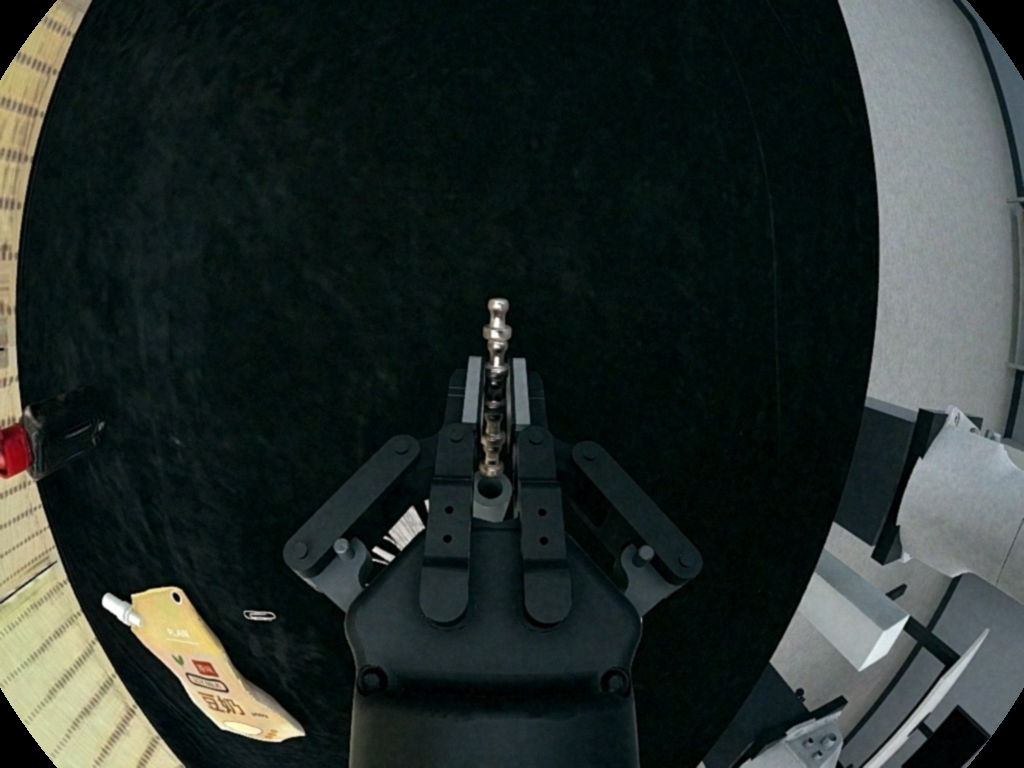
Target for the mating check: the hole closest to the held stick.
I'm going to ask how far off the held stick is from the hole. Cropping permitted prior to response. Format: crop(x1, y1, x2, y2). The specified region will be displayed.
crop(440, 390, 590, 540)
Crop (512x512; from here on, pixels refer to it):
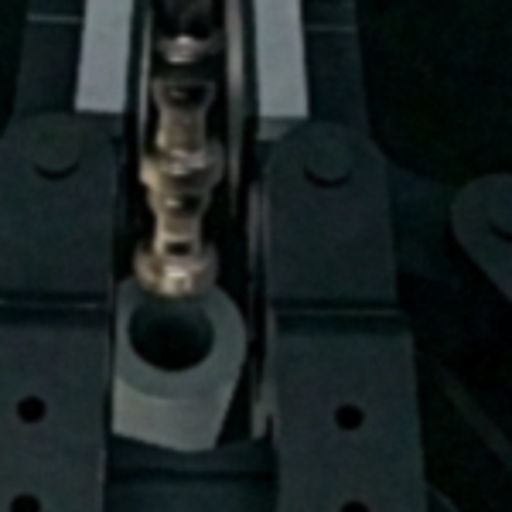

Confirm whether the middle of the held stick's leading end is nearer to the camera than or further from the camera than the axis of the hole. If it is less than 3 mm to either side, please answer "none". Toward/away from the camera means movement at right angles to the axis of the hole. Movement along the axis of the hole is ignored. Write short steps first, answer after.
Leading end at [176, 277], hole at [171, 333]
Gap along the axis ≈ 6.2 mm
Pushed straight in, it lands at [170, 300]
Its miss has a component of 31.4 px further from the camera
Scale that way ≈ 5.94 px/mm
Offset = 31.4 / 5.94 = 5.3 mm
=> further

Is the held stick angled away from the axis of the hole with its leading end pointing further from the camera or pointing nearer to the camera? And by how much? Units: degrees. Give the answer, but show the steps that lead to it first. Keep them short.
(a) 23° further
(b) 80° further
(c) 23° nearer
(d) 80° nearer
If it were straight, the held stick would be seen about 33° from end-on
It's seen about 56° from end-on
Its tail end leans 56 - 33 = 23° further from the camera, so its leading end points nearer to the camera
=> c

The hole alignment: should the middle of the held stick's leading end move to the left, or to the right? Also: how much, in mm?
right, 1.2 mm

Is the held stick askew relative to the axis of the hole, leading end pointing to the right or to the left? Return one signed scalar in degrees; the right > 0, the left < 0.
+10

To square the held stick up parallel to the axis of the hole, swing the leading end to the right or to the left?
left

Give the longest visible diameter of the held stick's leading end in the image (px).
83 px

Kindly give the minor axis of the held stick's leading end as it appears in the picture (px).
46 px

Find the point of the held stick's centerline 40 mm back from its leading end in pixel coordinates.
[186, 15]

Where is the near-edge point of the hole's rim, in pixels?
[161, 370]

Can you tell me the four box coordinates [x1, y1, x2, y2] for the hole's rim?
[127, 295, 214, 371]

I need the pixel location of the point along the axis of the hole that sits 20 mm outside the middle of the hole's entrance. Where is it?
[190, 256]

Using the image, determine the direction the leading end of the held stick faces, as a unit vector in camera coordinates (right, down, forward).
[-0.05, 0.93, 0.37]

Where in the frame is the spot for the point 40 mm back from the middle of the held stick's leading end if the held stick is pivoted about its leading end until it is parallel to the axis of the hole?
[220, 96]
